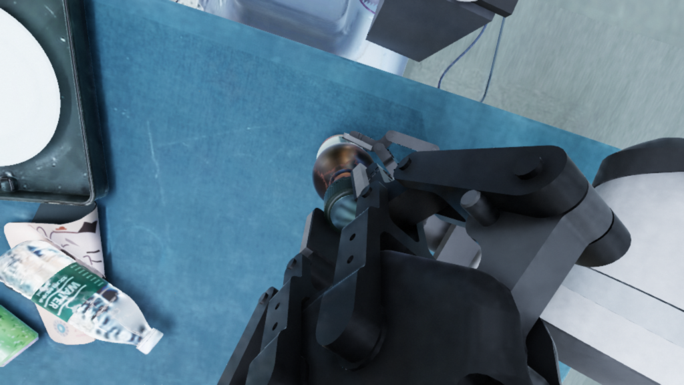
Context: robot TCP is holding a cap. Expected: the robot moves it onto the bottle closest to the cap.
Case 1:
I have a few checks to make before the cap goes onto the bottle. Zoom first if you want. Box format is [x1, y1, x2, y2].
[240, 100, 400, 260]
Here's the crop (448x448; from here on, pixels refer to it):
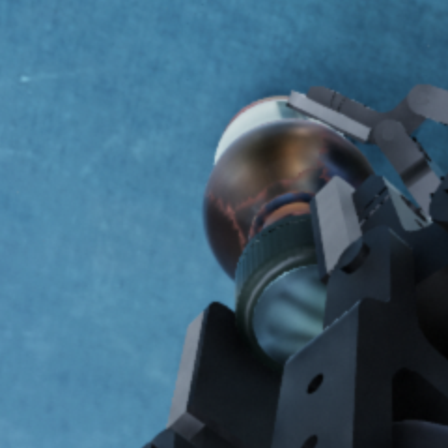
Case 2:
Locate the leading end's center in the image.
(305, 276)
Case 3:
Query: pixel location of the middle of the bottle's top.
(301, 253)
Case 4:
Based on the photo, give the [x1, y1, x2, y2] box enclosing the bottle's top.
[260, 212, 343, 293]
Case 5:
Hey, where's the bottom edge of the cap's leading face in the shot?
(303, 335)
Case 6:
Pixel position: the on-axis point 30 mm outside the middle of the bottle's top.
(308, 281)
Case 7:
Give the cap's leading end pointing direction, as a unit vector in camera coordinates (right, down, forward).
[-0.09, -0.48, 0.87]
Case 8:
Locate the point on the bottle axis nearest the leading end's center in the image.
(325, 351)
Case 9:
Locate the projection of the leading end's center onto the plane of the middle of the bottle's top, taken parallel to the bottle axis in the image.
(288, 200)
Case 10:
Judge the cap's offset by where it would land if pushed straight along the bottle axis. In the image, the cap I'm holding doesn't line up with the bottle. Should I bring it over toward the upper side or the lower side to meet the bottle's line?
lower
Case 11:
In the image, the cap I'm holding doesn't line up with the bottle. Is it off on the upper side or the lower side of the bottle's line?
upper
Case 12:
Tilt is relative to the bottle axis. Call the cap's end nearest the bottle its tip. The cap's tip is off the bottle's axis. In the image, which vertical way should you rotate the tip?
Down
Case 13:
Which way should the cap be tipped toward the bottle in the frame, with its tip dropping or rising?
dropping
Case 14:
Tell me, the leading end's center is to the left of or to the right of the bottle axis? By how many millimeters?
4 mm left
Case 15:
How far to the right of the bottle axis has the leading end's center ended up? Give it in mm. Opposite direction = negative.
-4
